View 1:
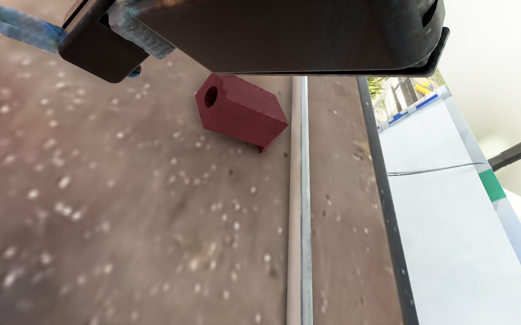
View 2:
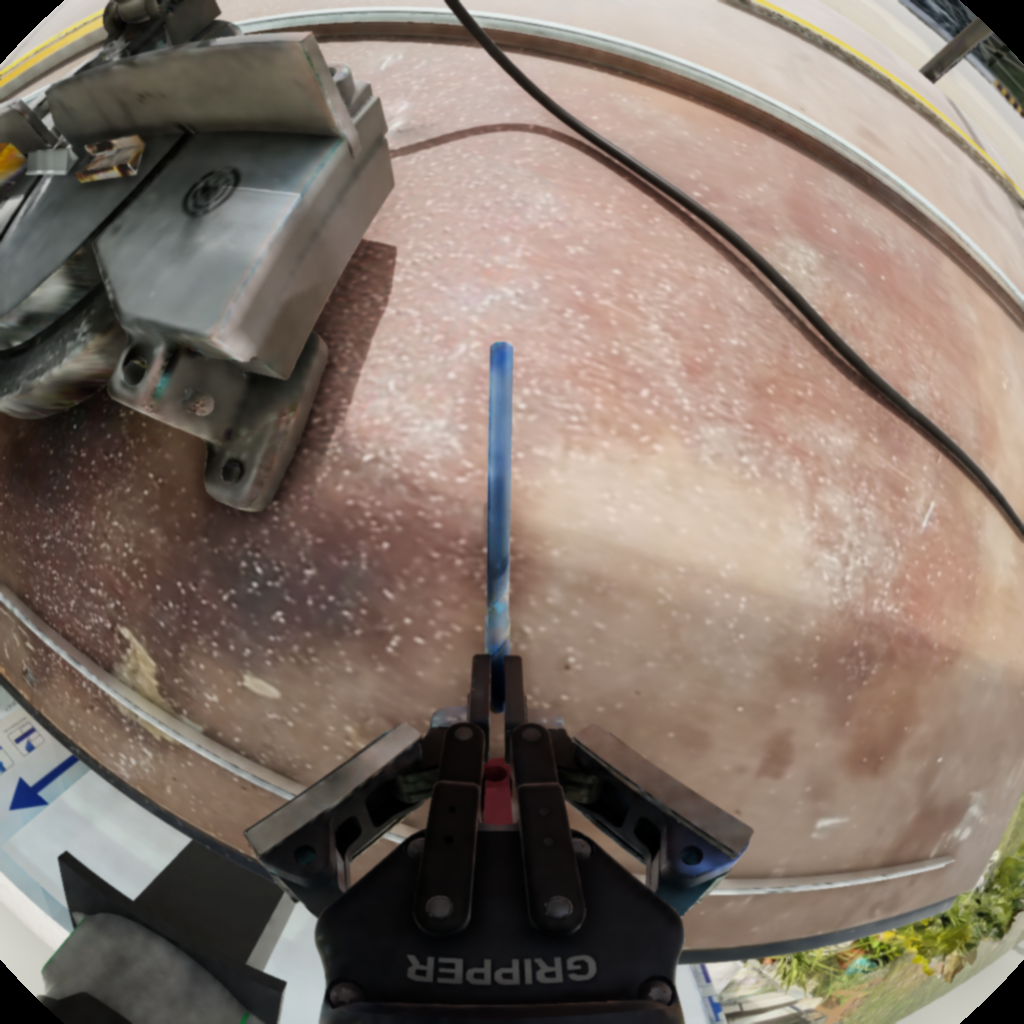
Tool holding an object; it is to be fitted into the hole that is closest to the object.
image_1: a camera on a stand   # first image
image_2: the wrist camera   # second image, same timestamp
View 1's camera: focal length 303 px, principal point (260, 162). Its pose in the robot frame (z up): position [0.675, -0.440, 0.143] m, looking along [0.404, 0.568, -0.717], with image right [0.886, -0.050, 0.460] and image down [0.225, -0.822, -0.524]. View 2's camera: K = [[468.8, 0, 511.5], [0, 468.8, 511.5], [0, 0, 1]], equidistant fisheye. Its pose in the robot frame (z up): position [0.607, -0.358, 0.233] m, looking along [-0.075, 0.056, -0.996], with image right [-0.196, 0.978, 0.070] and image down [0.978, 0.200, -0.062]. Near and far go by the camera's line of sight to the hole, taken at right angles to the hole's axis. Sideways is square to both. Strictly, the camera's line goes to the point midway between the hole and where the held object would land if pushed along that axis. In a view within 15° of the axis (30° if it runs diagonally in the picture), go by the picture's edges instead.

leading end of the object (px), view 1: (139, 70)
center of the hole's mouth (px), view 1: (210, 96)
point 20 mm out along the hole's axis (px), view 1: (171, 81)
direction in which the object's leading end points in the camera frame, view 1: [0.74, 0.18, 0.65]
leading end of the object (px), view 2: (497, 711)
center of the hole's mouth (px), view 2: (494, 773)
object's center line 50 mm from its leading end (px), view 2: (498, 595)
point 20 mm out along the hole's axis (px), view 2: (495, 738)
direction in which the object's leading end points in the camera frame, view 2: [-0.02, 0.99, 0.16]
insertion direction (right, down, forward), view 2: [-0.03, 0.98, 0.18]
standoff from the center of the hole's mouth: 32.8 mm
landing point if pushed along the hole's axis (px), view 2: (496, 770)
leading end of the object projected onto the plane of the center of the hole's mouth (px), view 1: (208, 98)
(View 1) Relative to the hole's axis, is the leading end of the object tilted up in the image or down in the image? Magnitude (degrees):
up, 1°
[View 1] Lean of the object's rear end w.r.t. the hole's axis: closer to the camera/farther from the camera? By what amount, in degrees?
0°
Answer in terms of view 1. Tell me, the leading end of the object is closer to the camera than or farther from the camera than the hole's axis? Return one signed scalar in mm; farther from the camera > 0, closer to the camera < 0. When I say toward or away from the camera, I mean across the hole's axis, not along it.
1.7
